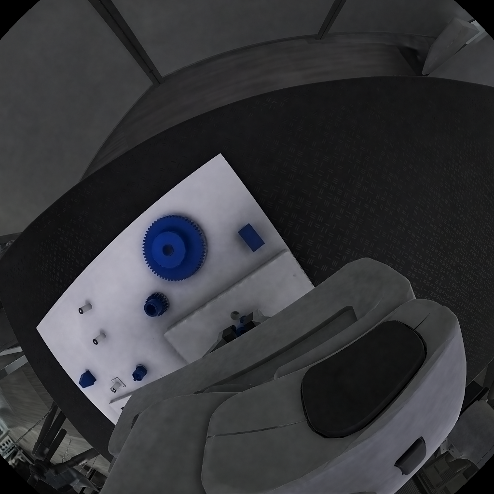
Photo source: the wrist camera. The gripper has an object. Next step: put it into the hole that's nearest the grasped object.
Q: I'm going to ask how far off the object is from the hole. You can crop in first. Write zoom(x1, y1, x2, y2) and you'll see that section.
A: zoom(200, 270, 300, 370)
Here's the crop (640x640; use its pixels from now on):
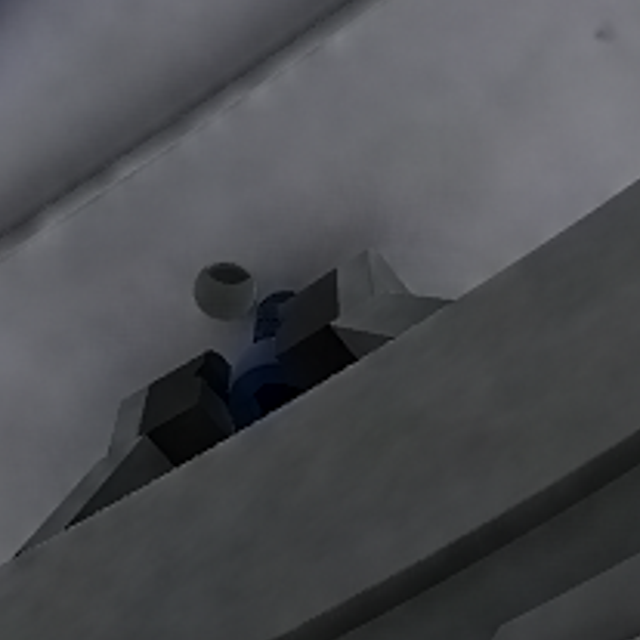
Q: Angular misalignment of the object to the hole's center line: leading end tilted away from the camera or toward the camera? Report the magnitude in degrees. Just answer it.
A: toward, 1 degree
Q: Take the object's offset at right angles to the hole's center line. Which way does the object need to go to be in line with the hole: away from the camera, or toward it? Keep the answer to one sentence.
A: It needs to go toward the camera.
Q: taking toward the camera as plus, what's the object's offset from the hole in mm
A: -1.6 mm
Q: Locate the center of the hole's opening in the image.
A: (224, 292)
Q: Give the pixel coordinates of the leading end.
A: (284, 315)
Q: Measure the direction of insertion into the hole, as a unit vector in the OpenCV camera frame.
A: [0.01, -0.09, 1.00]
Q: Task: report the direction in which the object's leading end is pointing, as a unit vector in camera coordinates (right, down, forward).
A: [0.02, -0.11, 0.99]
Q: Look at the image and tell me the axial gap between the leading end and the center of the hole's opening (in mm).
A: 2.5 mm
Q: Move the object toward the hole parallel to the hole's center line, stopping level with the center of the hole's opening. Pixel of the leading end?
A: (285, 308)
